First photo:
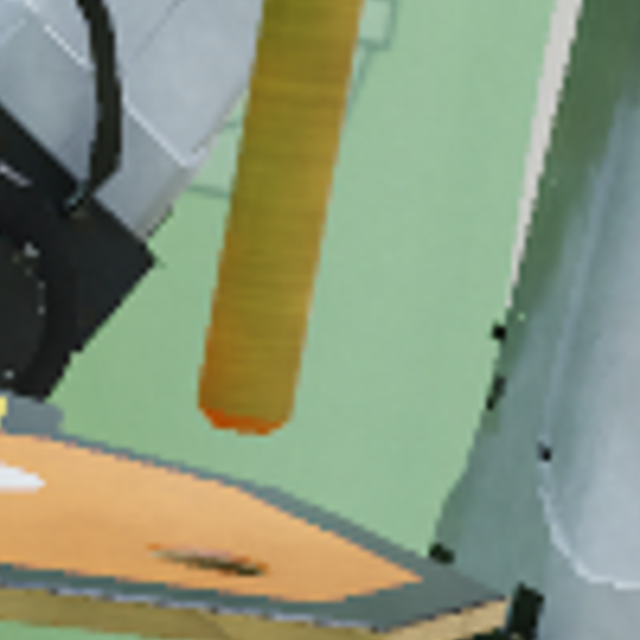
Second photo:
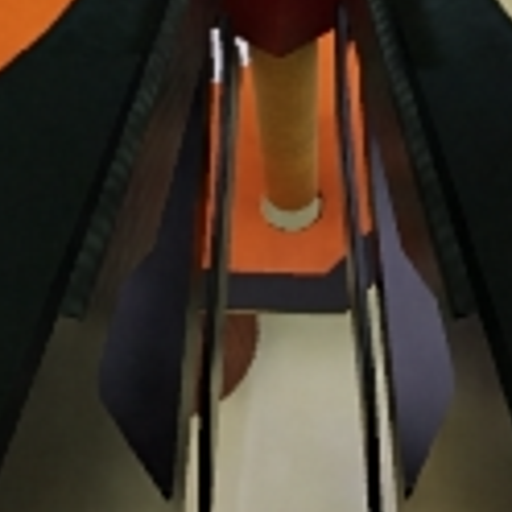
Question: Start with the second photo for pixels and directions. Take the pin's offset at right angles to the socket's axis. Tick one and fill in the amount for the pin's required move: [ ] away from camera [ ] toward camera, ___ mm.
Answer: Away from camera, 2 mm
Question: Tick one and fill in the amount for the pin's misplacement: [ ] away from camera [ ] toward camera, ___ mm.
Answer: Toward camera, 2 mm
